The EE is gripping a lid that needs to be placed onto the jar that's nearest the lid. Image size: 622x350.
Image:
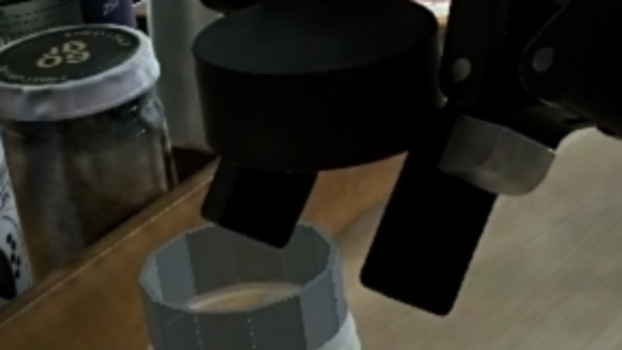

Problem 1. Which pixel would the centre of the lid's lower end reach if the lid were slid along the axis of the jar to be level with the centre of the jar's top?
(343, 261)
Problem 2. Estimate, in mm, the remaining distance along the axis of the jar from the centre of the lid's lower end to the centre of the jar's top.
31.4 mm
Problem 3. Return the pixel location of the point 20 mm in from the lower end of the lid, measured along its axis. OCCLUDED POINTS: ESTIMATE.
(314, 30)
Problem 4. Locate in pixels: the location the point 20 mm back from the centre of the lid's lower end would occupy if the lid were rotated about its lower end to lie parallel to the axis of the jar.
(313, 31)
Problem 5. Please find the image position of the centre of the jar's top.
(238, 262)
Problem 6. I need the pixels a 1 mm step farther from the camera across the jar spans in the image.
2.2
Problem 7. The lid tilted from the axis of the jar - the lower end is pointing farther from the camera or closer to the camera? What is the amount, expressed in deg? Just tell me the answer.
closer, 2.0 deg
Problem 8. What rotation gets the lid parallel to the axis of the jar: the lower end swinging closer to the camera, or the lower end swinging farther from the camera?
farther
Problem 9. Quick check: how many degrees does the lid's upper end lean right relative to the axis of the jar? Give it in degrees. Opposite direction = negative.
0.9
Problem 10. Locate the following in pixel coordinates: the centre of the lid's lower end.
(325, 124)
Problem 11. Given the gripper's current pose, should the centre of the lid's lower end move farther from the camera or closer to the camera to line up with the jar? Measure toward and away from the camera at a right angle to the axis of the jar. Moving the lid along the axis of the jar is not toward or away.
farther
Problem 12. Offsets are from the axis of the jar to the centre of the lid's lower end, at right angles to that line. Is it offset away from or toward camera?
Toward
